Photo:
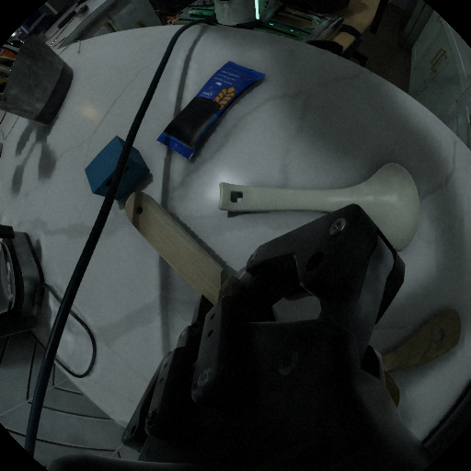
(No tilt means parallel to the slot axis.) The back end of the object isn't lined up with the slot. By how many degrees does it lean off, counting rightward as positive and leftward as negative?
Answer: +10°
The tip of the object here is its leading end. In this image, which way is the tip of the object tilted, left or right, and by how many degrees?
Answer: Left, 10 degrees
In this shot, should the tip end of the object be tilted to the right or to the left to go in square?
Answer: It should be tilted to the right.
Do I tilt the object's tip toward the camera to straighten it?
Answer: Yes.
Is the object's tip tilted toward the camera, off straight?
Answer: No.
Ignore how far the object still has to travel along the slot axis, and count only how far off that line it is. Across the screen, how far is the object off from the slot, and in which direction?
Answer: 3.5 mm to the right
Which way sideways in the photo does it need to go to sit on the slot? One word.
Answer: left
